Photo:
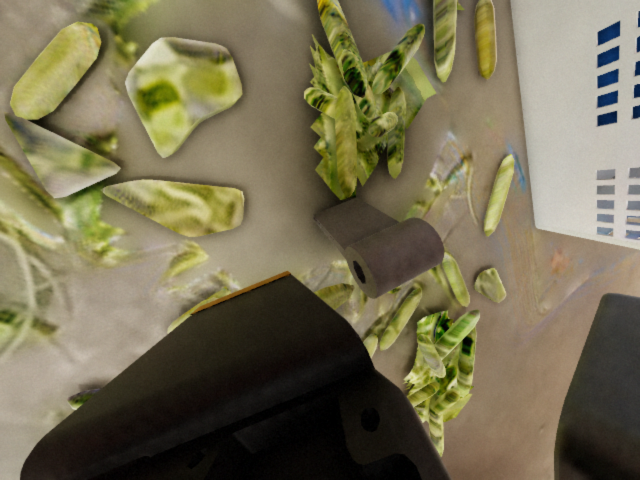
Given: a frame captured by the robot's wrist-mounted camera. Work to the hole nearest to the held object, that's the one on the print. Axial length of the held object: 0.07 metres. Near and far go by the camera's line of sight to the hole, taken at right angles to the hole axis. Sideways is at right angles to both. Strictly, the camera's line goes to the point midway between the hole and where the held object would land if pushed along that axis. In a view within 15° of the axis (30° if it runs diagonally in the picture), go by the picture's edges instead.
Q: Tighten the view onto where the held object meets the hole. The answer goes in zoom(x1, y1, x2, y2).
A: zoom(300, 230, 400, 330)
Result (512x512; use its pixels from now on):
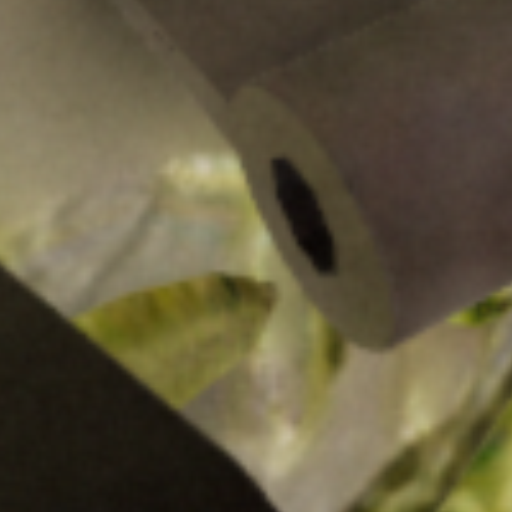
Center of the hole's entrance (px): (303, 216)
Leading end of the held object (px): (276, 290)
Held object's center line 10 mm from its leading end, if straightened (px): (190, 333)
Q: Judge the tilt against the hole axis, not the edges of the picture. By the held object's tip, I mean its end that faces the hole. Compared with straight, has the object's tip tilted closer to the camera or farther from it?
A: Closer to the camera.
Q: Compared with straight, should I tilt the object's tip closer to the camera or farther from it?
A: Farther from the camera.
